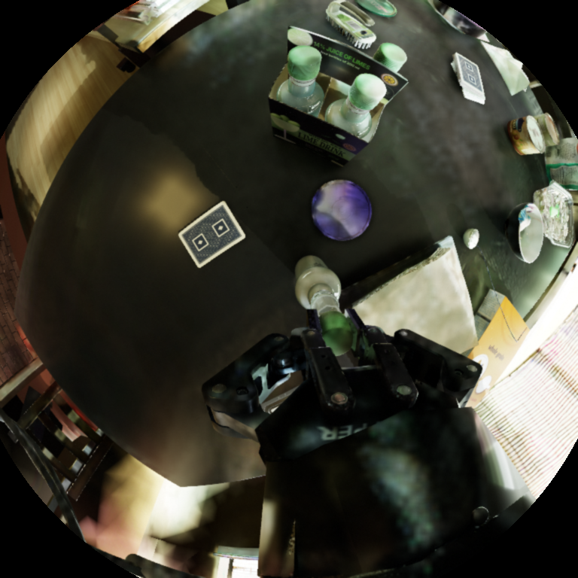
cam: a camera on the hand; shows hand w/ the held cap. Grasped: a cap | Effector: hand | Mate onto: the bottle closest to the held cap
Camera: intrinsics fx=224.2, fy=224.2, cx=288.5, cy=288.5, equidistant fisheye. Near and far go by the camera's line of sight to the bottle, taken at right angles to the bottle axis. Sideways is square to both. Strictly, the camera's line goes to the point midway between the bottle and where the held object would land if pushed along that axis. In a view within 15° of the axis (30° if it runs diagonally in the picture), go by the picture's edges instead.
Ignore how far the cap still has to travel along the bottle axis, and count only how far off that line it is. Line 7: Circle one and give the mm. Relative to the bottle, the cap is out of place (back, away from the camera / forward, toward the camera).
Back, away from the camera, 5 mm

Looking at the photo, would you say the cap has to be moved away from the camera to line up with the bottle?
No

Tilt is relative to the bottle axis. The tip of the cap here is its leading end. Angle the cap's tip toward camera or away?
away

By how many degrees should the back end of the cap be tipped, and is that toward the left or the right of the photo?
3.4°, toward the right.

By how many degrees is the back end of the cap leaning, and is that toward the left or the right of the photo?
3.4°, toward the left.

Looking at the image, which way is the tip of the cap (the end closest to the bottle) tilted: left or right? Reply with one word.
right
